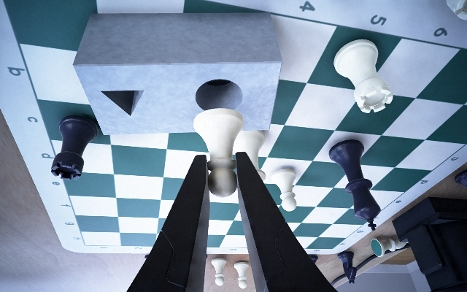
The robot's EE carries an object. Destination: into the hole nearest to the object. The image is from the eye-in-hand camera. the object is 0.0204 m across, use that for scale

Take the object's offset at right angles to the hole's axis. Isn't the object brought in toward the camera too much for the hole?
Yes

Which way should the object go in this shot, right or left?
It should go right.

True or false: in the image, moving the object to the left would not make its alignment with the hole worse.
False

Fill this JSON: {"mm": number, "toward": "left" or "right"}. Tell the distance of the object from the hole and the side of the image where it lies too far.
{"mm": 1, "toward": "left"}

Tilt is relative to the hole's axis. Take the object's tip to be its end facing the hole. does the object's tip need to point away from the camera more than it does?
yes

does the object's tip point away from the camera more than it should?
no
